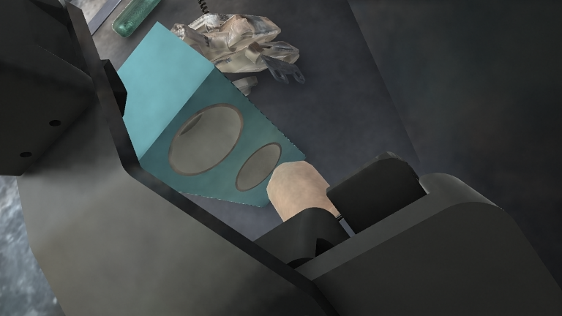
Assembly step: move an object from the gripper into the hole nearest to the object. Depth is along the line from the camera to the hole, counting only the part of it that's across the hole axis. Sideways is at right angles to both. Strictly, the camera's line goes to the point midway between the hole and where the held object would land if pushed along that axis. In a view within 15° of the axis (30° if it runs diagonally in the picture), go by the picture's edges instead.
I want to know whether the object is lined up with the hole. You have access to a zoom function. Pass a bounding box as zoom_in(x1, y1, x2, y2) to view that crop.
zoom_in(200, 90, 350, 240)
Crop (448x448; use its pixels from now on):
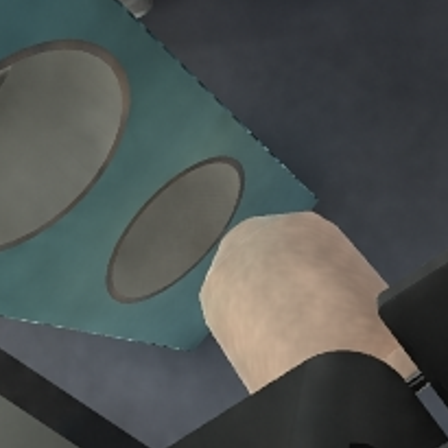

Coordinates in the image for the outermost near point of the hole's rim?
(147, 206)

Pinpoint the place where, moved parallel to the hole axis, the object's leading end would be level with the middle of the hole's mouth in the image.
(206, 203)

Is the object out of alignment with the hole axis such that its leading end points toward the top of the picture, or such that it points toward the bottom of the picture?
Up

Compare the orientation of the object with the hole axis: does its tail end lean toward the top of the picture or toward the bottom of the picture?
Down

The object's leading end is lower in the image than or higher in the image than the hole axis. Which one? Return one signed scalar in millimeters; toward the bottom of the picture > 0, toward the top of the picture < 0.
-7.8

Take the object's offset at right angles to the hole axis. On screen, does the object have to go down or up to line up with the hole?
Down

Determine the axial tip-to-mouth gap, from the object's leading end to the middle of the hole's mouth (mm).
9.6 mm

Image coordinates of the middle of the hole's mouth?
(179, 231)

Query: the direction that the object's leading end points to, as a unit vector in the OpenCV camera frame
[-0.56, -0.75, 0.35]

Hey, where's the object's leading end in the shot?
(240, 232)

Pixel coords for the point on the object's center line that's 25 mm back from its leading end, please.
(317, 337)
